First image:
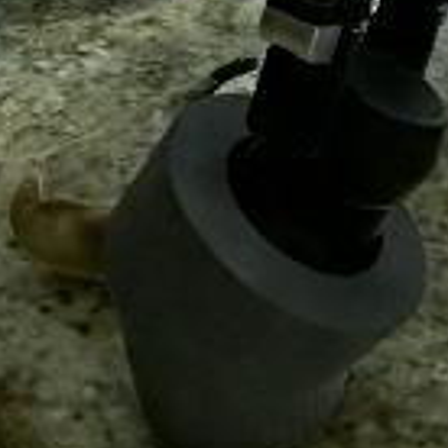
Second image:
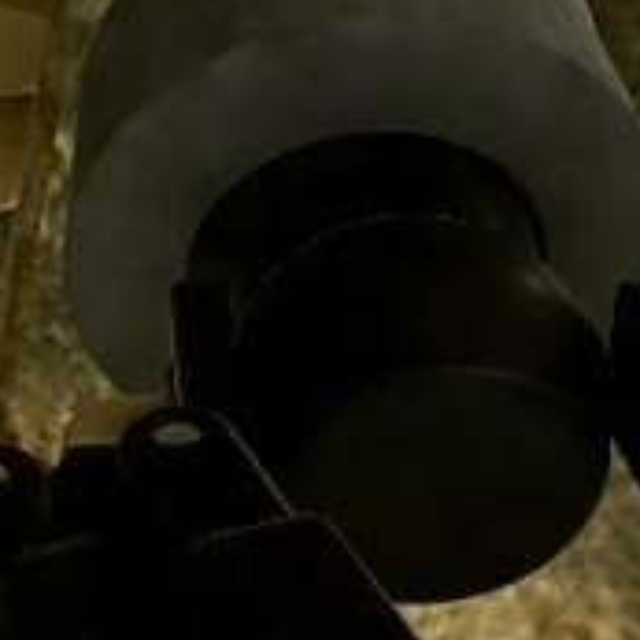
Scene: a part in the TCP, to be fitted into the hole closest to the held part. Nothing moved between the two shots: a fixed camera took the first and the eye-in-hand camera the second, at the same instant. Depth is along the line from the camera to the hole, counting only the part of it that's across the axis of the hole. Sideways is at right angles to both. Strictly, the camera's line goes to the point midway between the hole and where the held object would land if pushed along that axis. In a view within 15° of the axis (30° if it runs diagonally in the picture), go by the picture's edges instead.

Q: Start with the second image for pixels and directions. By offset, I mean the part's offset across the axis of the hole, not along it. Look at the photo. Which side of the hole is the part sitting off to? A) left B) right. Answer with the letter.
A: B

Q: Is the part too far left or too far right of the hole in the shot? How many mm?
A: Right, 3 mm

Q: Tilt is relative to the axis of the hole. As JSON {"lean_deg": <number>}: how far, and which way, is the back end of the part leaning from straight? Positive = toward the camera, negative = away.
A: {"lean_deg": 6}

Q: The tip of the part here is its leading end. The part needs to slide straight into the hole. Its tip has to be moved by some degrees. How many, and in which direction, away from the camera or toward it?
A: 6 degrees, toward the camera.

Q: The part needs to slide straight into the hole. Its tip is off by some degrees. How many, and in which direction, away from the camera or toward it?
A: 6 degrees, away from the camera.
